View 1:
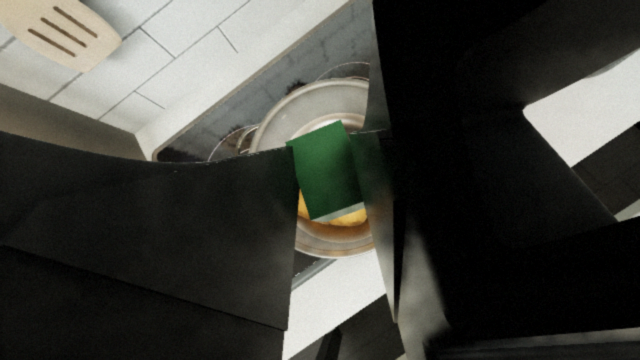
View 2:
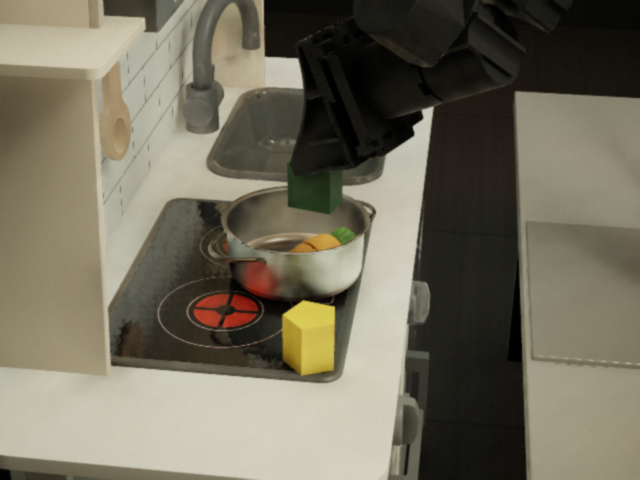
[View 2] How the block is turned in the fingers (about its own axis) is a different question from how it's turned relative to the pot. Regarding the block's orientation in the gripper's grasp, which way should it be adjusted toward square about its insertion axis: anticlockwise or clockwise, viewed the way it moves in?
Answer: Clockwise
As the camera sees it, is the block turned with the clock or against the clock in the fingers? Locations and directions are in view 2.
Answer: against
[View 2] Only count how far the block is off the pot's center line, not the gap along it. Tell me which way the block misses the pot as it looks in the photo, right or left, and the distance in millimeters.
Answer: Right, 15.9 millimeters
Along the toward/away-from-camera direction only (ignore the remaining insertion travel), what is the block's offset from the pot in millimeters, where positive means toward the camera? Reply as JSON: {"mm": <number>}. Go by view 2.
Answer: {"mm": 7.4}
